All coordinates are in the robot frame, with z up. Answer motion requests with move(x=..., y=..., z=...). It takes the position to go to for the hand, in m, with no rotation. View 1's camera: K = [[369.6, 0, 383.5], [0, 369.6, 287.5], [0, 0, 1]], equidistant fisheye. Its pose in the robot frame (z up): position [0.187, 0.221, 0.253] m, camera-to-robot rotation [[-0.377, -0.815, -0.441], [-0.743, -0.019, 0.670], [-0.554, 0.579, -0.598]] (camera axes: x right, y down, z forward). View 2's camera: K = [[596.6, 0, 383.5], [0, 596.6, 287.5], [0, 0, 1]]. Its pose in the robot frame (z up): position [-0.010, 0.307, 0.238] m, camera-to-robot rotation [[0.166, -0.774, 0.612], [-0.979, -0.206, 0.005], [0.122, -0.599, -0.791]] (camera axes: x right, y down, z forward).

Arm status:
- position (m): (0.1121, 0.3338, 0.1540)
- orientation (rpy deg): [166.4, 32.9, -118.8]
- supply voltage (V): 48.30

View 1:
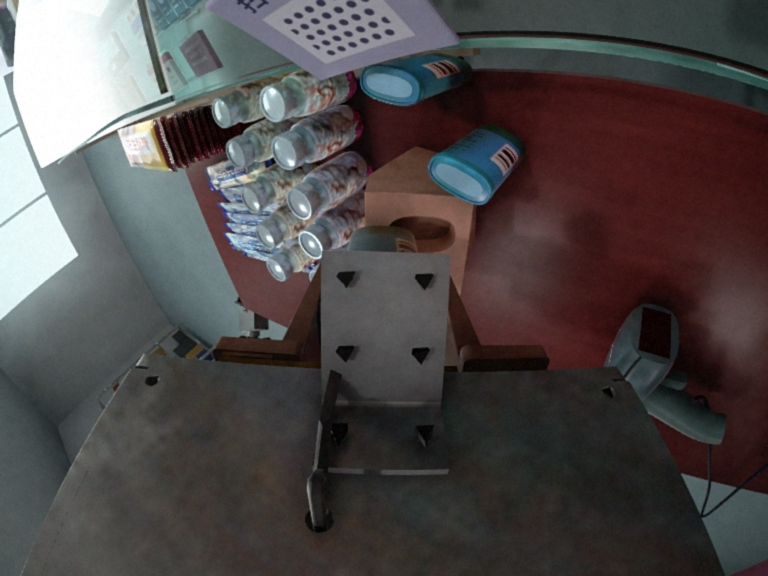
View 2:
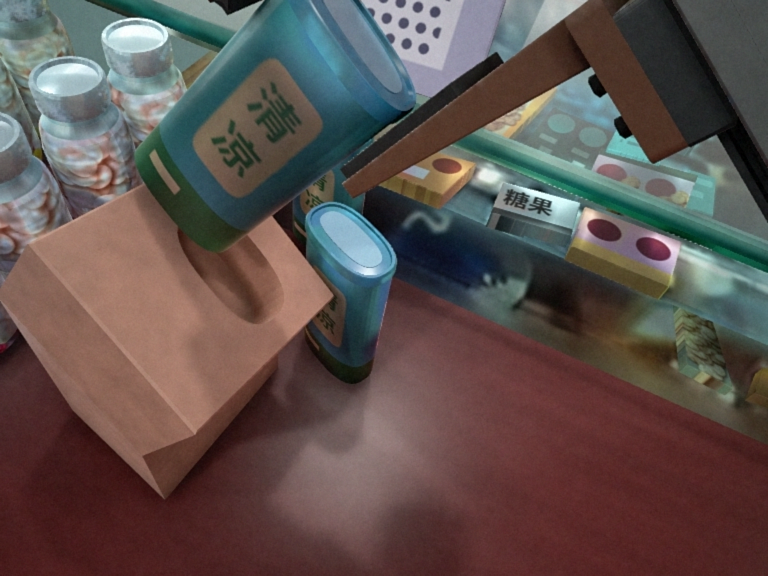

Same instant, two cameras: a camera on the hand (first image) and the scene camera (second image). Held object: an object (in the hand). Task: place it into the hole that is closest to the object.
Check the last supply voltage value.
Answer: 48.30 V
